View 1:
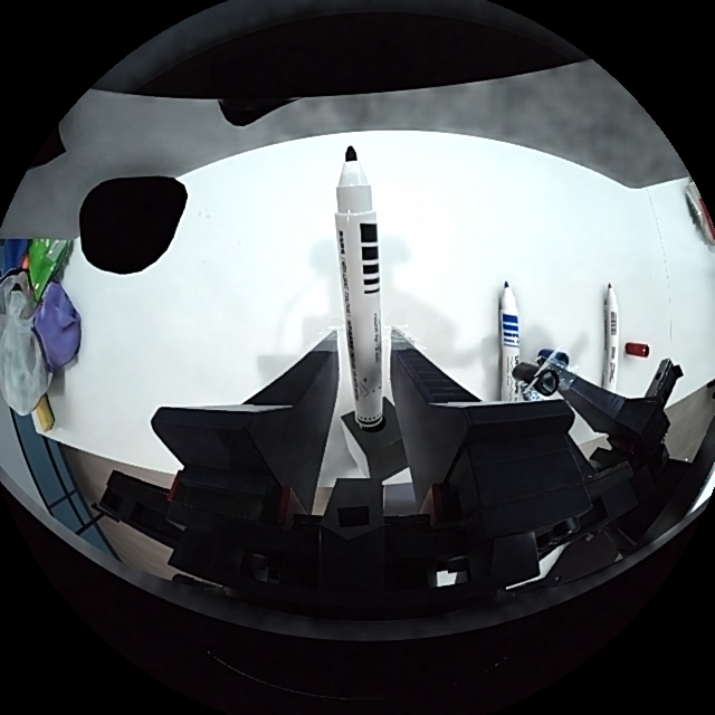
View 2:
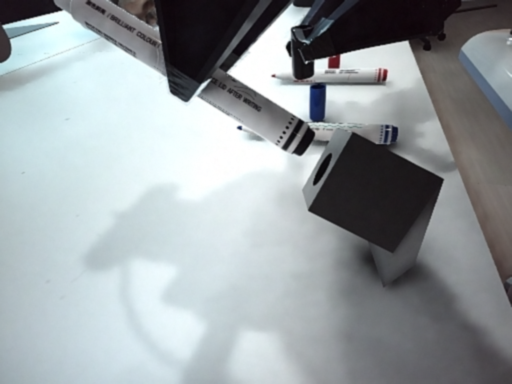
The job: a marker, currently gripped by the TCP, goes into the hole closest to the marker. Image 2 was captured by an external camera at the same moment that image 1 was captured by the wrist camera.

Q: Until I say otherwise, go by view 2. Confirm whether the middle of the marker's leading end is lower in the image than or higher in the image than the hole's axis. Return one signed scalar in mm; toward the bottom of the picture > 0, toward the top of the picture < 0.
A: -6.7
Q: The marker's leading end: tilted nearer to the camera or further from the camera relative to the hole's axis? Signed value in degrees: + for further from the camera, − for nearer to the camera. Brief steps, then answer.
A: If it were straight, the marker would be seen about 83° from end-on
It's seen about 84° from end-on
Its tail end leans 84 - 83 = 1° further from the camera, so its leading end points nearer to the camera
Final answer: -1
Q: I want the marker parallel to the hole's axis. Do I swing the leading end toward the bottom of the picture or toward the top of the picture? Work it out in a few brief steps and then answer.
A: Leading end at (308, 145)
50 mm back along its center line: (209, 83)
If it were straight, that would be at (204, 92)
The difference has a component of 9.8 px toward the top of the picture
At about 2.4 px/mm, that's 9.8 / 2.4 = 4.1 mm
Its tail end leans asin(4.1 / 50) = 5° that way, so its leading end points toward the bottom of the picture
Final answer: up
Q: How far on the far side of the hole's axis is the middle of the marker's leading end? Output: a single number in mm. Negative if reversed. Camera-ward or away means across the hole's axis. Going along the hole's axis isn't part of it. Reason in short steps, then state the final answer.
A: View 2: leading end at (308, 145), hole at (322, 169)
View 1: leading end at (369, 421), hole at (373, 422)
Let g be the gap along the axis, d the offset away from view 2's camera, and s the offset downward in view 2
s ≈ -6.7 mm
In view 2 it looks 10.3 mm out along the axis: 0.98 g + 0.2 d = 10.3
In view 1 it looks -2.1 mm across the axis (right is positive): 0.88 d - 0.47 s = -2.1
Solving: g = 11.7 mm, d = -6.0 mm
Final answer: -6.0
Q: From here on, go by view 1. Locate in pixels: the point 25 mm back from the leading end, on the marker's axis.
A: (367, 391)
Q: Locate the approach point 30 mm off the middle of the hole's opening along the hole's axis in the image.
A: (368, 388)
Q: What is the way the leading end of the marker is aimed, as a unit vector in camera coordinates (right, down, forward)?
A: [0.07, 0.78, 0.62]
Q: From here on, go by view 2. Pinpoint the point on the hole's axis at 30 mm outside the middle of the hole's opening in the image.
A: (264, 139)
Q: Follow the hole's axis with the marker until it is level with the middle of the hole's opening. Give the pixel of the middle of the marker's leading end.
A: (332, 157)
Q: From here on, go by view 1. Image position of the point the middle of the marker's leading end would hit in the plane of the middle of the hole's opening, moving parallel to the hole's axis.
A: (371, 433)
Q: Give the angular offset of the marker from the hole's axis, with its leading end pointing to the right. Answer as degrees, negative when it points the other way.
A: -3
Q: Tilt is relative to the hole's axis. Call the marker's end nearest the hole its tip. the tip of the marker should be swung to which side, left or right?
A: right
